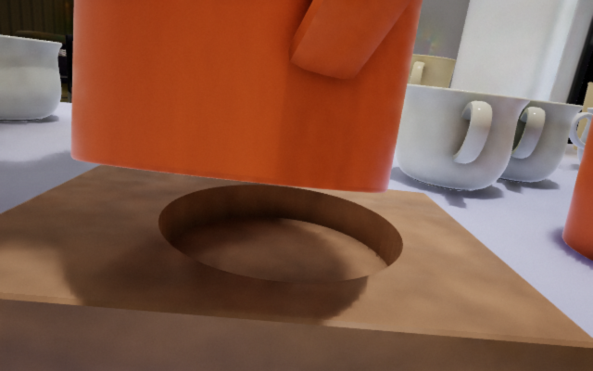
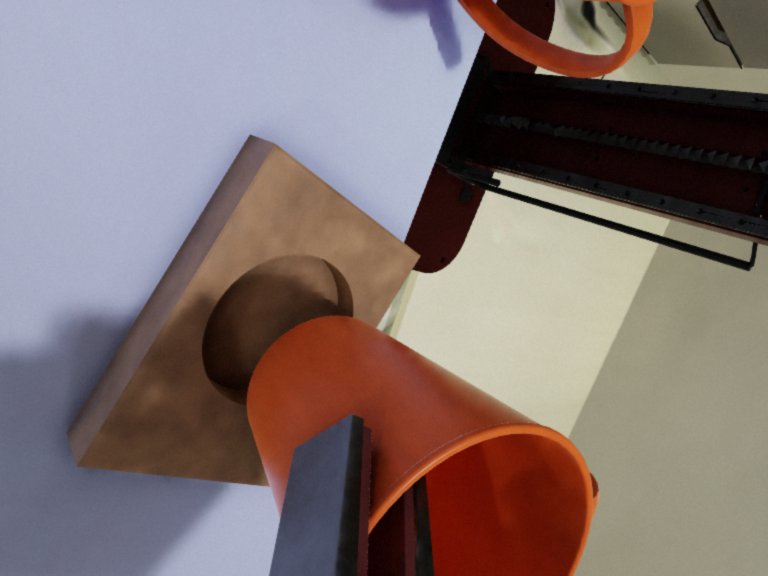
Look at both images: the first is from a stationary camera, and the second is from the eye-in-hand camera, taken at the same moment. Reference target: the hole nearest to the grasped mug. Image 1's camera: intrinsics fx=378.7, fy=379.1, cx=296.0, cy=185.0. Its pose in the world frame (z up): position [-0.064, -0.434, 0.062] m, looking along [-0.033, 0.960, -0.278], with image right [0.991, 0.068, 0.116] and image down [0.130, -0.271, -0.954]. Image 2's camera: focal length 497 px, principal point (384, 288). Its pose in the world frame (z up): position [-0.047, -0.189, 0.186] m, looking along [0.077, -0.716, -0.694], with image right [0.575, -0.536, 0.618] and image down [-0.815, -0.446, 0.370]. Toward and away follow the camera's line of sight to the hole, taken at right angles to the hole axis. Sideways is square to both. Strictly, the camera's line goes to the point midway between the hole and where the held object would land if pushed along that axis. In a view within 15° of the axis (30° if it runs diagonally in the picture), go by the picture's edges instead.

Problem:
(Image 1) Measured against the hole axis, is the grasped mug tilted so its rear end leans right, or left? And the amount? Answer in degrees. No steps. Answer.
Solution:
0.7 degrees right
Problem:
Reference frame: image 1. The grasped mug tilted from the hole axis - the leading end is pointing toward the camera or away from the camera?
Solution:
toward
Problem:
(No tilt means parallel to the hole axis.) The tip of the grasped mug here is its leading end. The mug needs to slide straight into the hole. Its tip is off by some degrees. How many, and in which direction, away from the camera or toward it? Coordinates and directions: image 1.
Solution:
14.3 degrees, toward the camera.
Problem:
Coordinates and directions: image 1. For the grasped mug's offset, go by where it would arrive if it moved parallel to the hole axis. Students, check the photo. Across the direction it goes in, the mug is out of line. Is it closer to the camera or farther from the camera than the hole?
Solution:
Closer
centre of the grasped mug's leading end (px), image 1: (239, 175)
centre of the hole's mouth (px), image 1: (283, 219)
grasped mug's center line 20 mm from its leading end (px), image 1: (248, 90)
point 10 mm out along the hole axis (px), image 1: (286, 188)
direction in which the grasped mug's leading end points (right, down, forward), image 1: [-0.11, 0.99, 0.03]
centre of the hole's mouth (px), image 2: (285, 333)
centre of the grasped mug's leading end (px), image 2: (326, 390)
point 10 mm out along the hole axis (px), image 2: (296, 343)
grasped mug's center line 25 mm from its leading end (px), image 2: (349, 418)
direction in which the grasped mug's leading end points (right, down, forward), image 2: [-0.46, -0.26, 0.85]
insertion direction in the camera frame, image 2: [-0.62, -0.37, 0.69]
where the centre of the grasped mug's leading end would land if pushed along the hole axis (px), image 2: (304, 369)
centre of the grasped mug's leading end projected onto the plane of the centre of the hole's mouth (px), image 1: (233, 246)
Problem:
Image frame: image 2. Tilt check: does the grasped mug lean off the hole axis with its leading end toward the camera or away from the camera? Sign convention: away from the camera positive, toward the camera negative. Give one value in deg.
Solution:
13.8
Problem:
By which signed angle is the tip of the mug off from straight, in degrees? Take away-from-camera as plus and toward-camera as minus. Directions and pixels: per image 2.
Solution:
+13.8°
